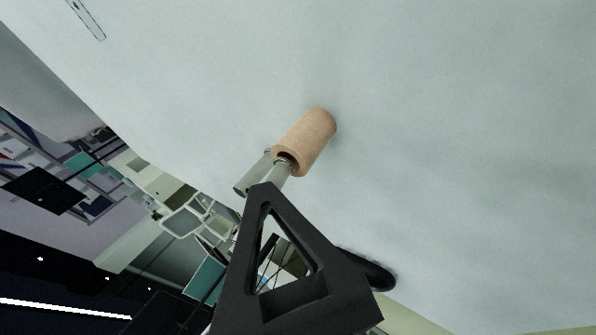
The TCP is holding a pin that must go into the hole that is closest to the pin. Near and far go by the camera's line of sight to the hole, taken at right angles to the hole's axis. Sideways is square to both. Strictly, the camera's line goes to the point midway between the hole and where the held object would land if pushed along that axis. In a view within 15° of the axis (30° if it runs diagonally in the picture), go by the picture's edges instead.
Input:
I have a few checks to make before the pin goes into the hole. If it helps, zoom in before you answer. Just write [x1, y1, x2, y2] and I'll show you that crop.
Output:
[230, 120, 330, 220]
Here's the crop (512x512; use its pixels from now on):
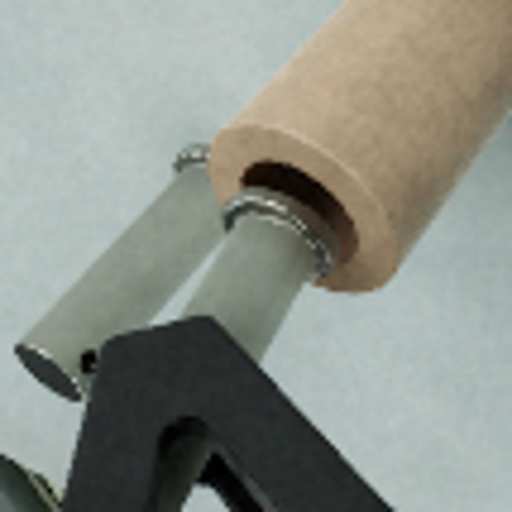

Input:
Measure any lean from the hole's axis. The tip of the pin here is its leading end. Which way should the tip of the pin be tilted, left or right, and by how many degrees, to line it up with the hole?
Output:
Right, 8 degrees

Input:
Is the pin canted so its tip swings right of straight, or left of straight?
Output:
Left

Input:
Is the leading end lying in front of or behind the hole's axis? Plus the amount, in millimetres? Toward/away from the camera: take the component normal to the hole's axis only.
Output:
behind, 3.0 mm
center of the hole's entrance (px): [298, 214]
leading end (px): [284, 228]
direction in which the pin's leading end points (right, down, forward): [0.40, -0.76, 0.51]
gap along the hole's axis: 1.4 mm
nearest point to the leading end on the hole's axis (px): [293, 221]
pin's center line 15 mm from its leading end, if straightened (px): [224, 300]
